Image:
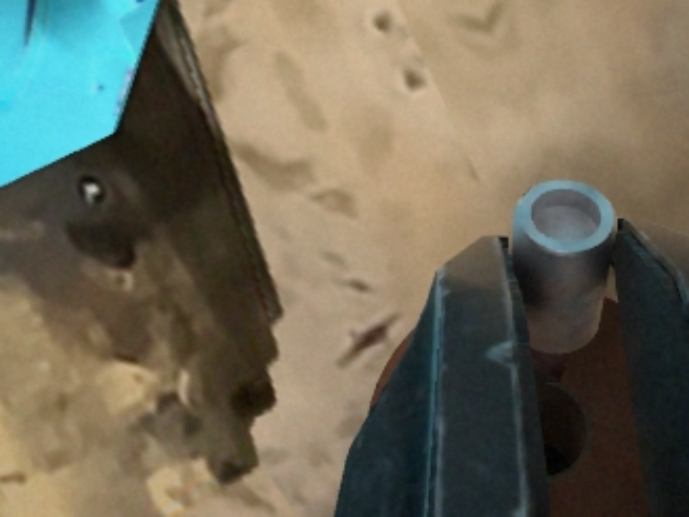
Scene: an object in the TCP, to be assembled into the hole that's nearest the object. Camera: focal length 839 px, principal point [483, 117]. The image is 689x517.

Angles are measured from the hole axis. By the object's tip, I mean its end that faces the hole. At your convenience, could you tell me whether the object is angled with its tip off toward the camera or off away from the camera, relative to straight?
Toward
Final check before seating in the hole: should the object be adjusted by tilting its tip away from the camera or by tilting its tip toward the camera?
It should be adjusted by tilting its tip 5° away from the camera.
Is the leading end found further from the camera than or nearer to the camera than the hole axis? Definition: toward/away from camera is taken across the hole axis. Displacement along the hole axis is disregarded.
further
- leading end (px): [545, 380]
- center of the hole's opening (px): [538, 427]
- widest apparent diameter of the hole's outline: 97 px
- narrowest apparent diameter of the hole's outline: 91 px
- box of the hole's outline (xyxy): [491, 382, 586, 476]
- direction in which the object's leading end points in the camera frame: [-0.02, 0.74, 0.67]
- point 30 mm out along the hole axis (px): [550, 319]
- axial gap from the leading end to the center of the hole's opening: 6.3 mm
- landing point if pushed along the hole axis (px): [543, 400]
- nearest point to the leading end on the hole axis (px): [540, 408]
